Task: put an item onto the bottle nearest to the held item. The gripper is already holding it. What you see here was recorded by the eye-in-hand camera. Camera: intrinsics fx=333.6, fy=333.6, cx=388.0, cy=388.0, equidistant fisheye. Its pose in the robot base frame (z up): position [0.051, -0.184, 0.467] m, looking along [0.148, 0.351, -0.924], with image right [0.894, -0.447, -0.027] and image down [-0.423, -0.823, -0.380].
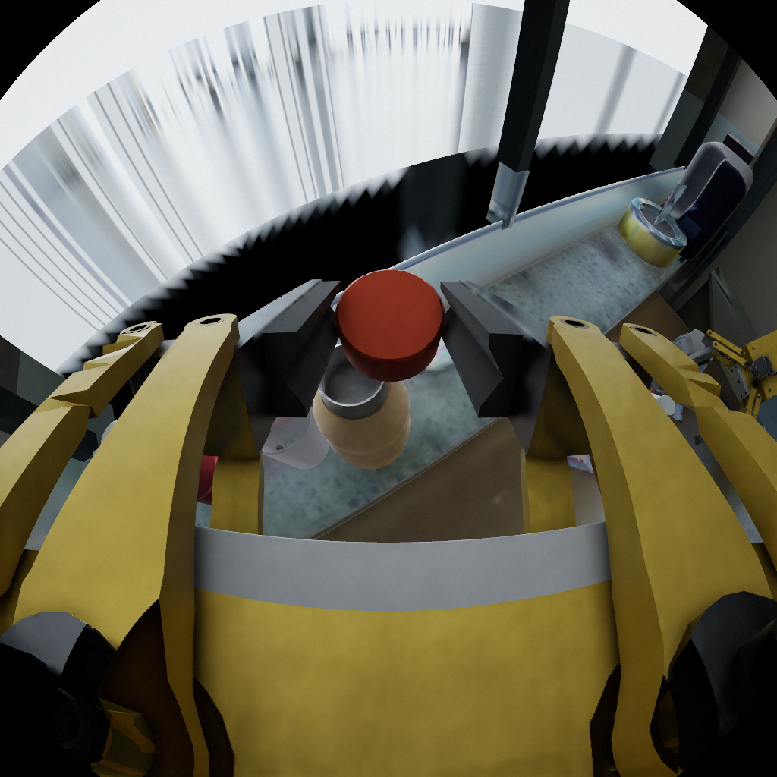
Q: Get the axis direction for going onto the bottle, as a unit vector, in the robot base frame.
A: [0.00, 0.00, -1.00]
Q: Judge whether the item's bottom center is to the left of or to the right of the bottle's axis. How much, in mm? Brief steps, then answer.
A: Bottom at (390, 335), bottle at (350, 372)
Gap along the axis ≈ 27.8 mm
Pushed straight on, it lands at (391, 365)
Its miss has a component of 41.9 px to the right
Scale that way ≈ 2.07 px/mm
Offset = 41.9 / 2.07 = 20.2 mm
=> right, 20.2 mm
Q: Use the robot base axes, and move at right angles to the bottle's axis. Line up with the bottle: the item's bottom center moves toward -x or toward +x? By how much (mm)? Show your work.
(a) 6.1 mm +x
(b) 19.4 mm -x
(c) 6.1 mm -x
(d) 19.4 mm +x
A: Move to the right ≈ -20.2 mm, along [0.96, -0.29, 0.00]
Move further from the camera ≈ -0.1 mm, along [0.29, 0.96, 0.00]
x: -20.2 × 0.96 + -0.1 × 0.29 = -19.4 mm
=> b
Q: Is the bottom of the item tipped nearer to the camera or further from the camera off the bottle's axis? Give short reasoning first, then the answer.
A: If it were straight, the item would be seen about 31° from end-on
It's seen about 26° from end-on
Its tail end leans 31 - 26 = 5° nearer to the camera, so its bottom points further from the camera
=> further
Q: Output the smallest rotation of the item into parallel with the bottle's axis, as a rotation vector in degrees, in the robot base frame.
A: [-5, 2, 0]
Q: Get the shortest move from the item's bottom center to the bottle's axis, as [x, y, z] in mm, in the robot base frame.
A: [-19.4, 5.7, 0.0]
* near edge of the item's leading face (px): (399, 381)
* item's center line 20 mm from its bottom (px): (389, 311)
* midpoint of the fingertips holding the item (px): (390, 304)
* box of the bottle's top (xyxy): [314, 340, 387, 407]
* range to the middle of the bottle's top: 16.1 cm
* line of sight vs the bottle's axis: 26 deg
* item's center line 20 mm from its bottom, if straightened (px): (389, 306)
